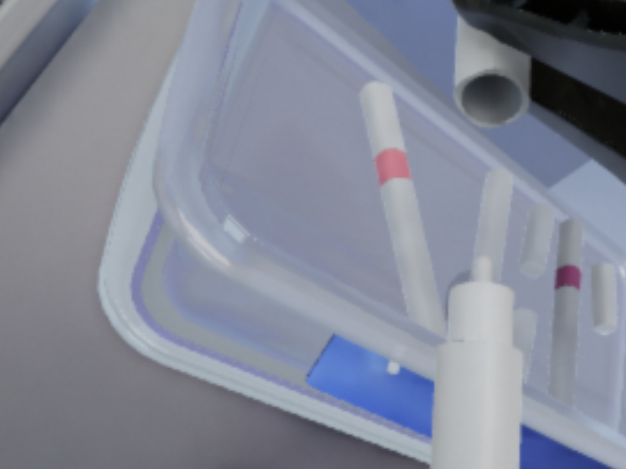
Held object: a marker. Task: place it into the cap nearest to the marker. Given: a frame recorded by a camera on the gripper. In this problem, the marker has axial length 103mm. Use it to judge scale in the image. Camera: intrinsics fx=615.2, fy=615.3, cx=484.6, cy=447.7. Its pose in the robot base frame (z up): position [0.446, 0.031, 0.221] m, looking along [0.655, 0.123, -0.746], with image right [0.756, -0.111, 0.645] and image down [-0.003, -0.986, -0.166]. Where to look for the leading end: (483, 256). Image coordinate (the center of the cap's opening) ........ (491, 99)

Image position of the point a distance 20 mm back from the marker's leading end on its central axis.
(478, 378)

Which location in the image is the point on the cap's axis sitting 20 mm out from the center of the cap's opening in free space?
(488, 196)

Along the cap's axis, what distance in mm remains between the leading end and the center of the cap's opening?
34 mm

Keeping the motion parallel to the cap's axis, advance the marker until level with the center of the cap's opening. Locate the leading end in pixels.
(489, 82)

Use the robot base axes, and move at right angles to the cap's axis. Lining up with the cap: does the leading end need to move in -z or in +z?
-z

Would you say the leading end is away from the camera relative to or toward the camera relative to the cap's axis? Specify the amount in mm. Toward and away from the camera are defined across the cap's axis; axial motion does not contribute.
toward, 4 mm

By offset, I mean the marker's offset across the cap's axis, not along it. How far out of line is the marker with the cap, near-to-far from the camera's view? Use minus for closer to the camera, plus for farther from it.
-4 mm

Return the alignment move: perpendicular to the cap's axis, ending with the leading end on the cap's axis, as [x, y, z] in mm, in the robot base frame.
[2.7, -0.5, -2.6]

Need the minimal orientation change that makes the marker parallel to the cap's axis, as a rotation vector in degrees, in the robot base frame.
[-6, 1, -4]

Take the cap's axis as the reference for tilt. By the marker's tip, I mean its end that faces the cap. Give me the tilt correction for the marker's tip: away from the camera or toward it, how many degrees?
Away from the camera, 7°

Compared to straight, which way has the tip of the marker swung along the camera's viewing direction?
Toward the camera

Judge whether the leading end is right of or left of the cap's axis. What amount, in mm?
left, 1 mm
